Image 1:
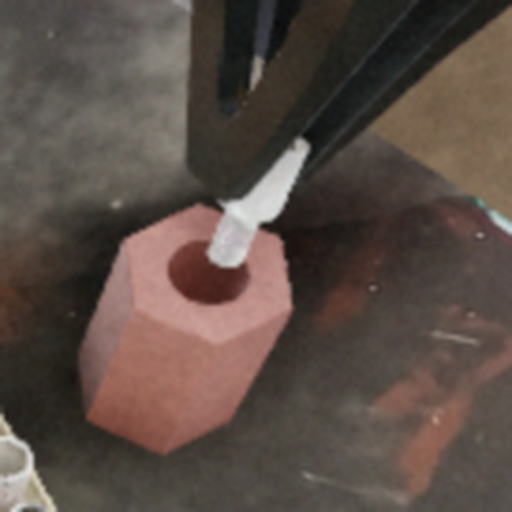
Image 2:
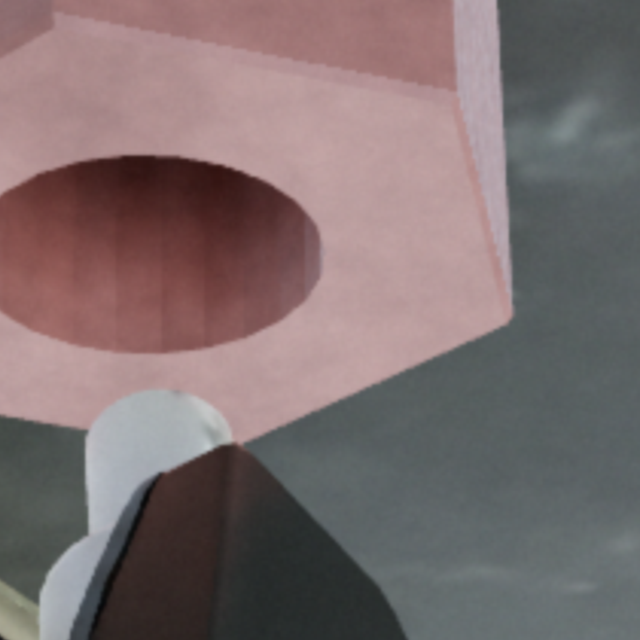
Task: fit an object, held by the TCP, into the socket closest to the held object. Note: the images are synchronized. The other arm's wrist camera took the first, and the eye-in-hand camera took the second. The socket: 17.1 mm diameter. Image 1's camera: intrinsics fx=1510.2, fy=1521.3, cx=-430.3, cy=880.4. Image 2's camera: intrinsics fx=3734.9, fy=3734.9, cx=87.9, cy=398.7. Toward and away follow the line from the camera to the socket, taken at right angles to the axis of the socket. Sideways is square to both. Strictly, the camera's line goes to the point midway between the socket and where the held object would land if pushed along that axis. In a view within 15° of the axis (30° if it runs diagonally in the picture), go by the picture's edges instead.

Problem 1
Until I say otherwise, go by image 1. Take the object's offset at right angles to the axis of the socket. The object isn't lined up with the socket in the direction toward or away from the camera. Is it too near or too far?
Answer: Too near
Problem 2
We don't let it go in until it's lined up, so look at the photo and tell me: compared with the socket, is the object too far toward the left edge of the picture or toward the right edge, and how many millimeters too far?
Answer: Toward the right edge, 1.5 mm
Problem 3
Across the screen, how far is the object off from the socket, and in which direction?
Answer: 1.5 mm to the right
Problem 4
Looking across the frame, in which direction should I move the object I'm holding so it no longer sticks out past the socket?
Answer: To the left.
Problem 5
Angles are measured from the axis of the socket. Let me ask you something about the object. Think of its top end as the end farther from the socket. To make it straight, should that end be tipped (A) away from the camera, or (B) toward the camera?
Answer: B
